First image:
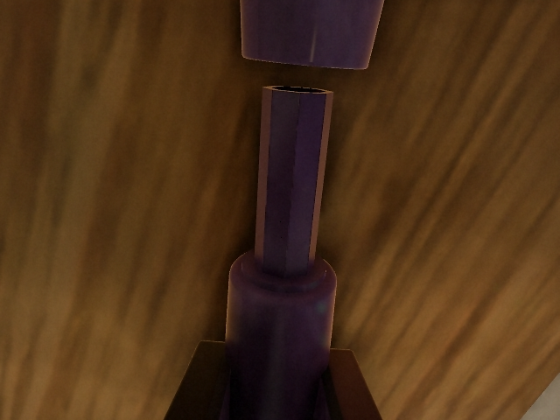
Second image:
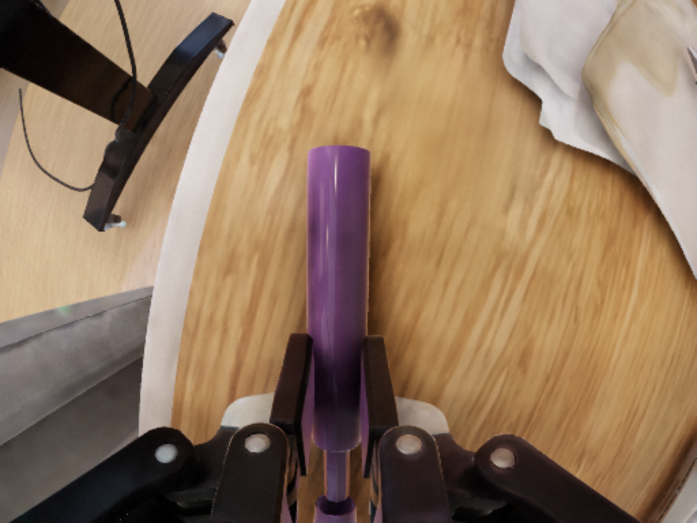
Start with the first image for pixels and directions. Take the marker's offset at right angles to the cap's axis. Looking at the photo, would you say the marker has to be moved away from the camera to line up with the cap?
No
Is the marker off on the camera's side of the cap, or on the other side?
the other side
